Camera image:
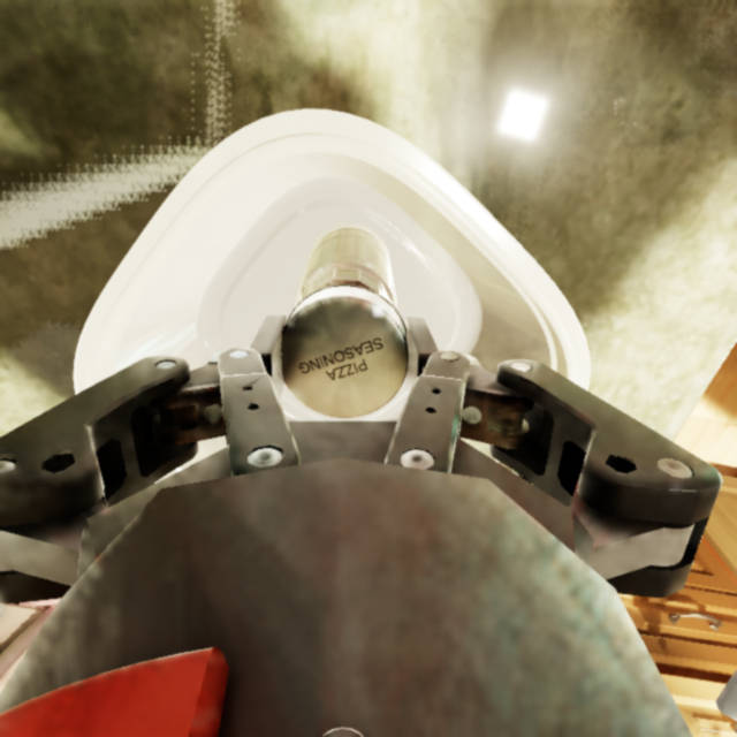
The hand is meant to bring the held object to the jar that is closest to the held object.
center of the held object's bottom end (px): (345,345)
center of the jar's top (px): (344,323)
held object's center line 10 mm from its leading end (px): (343,355)
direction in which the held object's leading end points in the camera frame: [0.02, -0.38, 0.93]
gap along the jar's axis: 15 mm
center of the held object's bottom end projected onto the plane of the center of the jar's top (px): (347,328)

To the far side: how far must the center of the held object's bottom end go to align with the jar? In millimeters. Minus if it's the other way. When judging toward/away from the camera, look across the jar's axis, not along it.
-2

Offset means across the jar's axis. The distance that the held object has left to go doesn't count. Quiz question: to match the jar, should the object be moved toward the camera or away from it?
Toward it

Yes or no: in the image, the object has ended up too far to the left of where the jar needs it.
No

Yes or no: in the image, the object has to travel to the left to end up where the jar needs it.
Yes

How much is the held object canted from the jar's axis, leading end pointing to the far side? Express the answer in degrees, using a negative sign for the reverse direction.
5

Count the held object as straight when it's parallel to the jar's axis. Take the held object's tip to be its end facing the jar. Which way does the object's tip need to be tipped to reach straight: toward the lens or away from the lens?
Toward the lens, by 5°.
